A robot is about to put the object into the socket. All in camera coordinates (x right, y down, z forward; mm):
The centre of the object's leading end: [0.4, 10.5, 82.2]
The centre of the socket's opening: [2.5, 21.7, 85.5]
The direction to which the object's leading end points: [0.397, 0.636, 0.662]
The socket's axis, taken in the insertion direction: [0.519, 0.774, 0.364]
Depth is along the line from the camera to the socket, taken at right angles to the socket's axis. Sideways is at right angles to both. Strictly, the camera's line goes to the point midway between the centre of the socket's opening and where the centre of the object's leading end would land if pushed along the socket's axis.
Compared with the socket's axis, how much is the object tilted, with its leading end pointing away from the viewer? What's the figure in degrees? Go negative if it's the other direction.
20
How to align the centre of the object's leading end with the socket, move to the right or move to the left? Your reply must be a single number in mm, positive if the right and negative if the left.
-4.6
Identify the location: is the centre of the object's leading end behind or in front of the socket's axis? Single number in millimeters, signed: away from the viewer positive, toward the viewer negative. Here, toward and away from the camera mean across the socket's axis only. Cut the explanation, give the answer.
0.3
